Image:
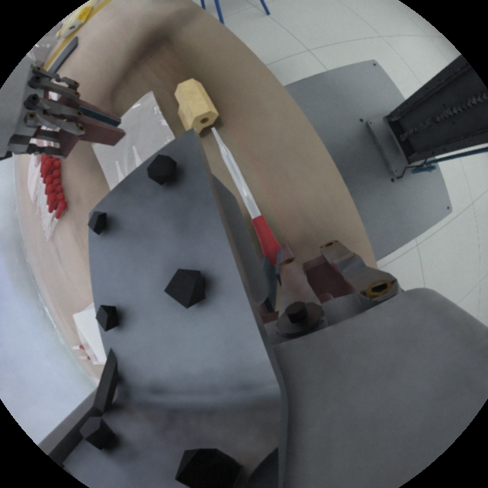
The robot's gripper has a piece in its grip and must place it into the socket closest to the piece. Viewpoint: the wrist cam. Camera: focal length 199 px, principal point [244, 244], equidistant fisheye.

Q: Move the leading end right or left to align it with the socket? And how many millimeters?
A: 3.1 mm left
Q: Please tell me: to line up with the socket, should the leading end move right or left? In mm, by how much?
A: 3.1 mm left
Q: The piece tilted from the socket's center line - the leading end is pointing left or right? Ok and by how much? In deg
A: 0.0 degrees
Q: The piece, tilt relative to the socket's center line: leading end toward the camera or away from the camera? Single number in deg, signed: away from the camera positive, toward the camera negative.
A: -0.9
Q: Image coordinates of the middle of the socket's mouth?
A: [204, 120]
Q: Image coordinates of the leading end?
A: [213, 128]
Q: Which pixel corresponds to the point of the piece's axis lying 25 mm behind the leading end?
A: [226, 153]
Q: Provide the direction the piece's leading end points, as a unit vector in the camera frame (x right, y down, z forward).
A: [-0.43, -0.90, -0.11]
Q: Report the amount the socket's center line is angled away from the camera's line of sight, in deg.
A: 58.4
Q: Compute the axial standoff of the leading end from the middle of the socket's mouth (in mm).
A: 10.3
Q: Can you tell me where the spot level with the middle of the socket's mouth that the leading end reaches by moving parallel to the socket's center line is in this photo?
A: [208, 119]
